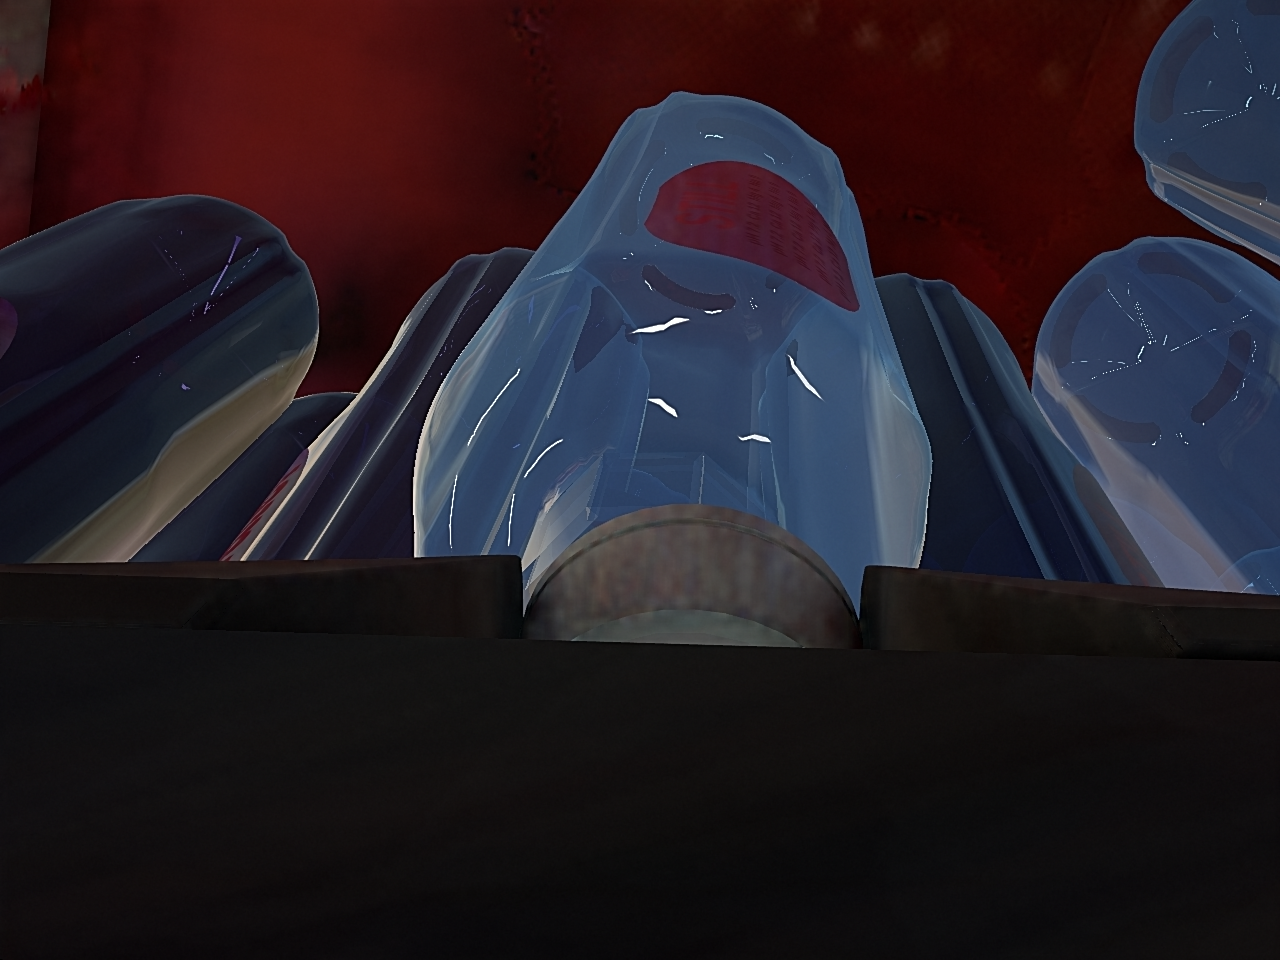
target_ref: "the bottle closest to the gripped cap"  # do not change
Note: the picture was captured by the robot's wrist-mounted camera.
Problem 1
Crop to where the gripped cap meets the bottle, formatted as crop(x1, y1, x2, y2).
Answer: crop(250, 260, 950, 960)
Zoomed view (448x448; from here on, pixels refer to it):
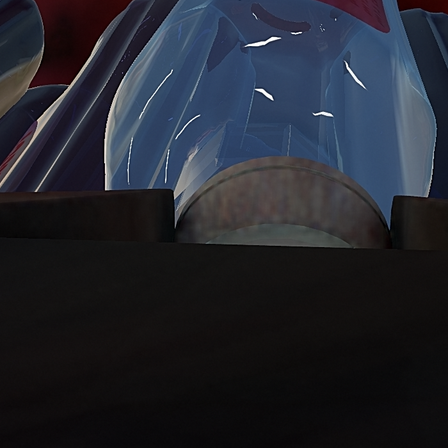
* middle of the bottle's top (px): (254, 236)
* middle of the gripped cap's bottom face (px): (281, 255)
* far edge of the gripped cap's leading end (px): (269, 346)
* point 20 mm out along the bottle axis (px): (243, 304)
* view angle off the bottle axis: 26 degrees
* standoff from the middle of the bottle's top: 2.4 mm
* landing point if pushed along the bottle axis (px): (282, 248)

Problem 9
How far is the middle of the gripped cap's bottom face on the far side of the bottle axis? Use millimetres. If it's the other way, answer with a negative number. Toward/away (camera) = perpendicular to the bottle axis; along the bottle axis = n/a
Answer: 1.2

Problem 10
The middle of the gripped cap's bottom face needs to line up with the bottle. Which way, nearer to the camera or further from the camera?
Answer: nearer

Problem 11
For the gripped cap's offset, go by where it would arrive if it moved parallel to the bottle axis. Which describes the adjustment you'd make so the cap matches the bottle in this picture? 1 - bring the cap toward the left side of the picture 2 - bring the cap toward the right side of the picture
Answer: 1

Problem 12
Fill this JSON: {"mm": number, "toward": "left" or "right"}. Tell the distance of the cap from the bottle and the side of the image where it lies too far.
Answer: {"mm": 4.3, "toward": "right"}

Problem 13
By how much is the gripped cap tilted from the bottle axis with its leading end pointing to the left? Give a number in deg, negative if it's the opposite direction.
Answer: 1

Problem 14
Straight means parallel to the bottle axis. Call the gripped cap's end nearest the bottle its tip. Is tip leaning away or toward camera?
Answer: toward

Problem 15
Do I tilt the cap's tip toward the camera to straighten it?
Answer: No.
